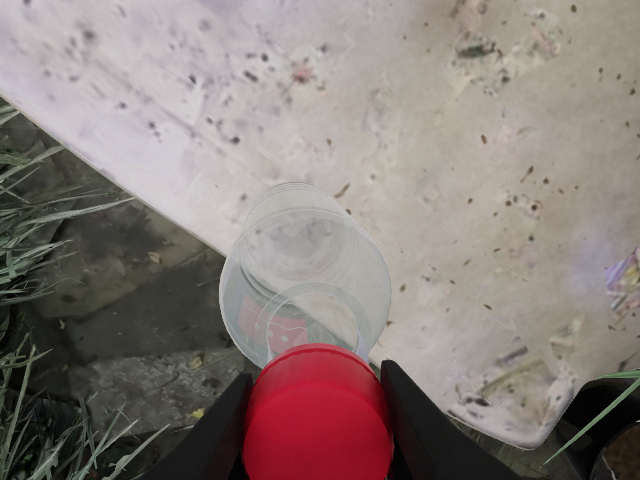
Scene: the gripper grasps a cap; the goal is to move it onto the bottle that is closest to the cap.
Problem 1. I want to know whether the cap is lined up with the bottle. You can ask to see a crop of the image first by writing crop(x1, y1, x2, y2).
crop(180, 230, 430, 480)
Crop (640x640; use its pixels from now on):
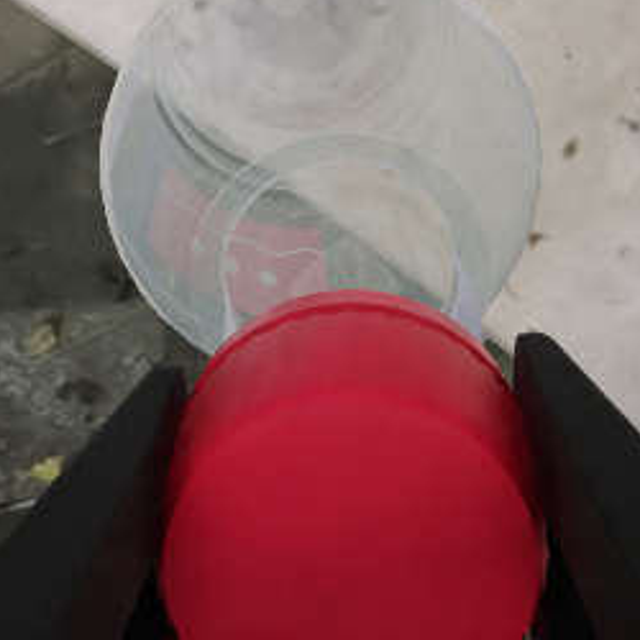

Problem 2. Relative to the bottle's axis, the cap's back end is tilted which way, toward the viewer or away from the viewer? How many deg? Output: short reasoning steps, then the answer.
If it were straight, the cap would be seen about 32° from end-on
It's seen about 31° from end-on
Its back end leans 32 - 31 = 1° toward the viewer, so its leading end points away from the viewer
Answer: toward, 1°

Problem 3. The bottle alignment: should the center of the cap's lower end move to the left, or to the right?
right

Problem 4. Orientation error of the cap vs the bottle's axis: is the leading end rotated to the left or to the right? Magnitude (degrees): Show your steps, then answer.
Leading end at [352, 449]
10 mm back along its center line: [351, 513]
If it were straight, that would be at [361, 514]
The difference has a component of 9.4 px to the left
At about 11.86 px/mm, that's 9.4 / 11.86 = 0.8 mm
Its back end leans asin(0.8 / 10) = 5° that way, so its leading end points to the right
Answer: right, 5°

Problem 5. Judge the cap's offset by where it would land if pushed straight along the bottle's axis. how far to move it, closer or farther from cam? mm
closer, 7.4 mm

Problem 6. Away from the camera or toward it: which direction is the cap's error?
Away from the camera.
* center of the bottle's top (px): [354, 348]
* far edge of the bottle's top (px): [371, 465]
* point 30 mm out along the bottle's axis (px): [387, 545]
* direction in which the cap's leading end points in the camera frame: [0.00, -0.19, 0.98]
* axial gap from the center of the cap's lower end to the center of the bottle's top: 5.1 mm
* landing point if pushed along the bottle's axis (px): [348, 420]
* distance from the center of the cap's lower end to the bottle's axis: 7.6 mm
